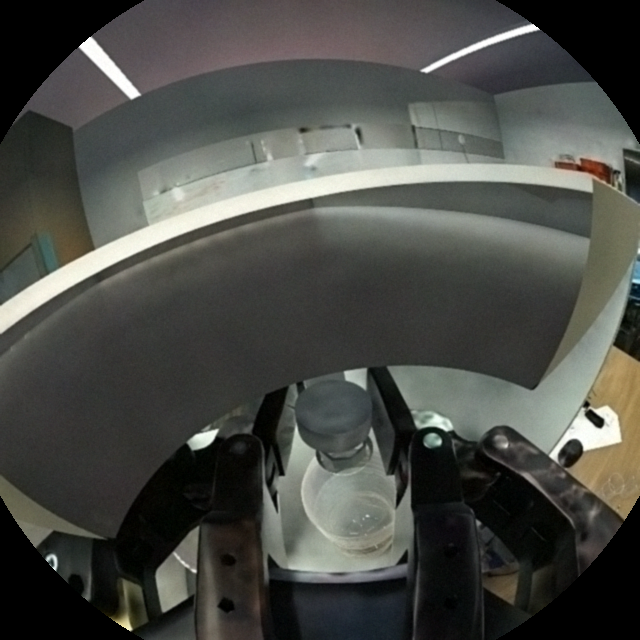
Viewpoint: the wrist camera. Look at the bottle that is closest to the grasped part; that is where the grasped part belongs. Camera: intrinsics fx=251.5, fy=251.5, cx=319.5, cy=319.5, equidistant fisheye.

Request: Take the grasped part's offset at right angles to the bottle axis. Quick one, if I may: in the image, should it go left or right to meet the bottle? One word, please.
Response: right
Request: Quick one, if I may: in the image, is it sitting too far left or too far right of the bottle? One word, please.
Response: left
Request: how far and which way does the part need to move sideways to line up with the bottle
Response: 1.4 mm right
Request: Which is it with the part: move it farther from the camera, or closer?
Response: Move it farther from the camera, 5.1 mm.
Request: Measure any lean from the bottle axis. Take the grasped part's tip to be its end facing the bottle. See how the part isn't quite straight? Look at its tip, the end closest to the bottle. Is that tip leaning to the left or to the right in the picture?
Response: Left
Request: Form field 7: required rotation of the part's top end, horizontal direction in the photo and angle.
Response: Left, 6°
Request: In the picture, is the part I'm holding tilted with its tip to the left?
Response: Yes
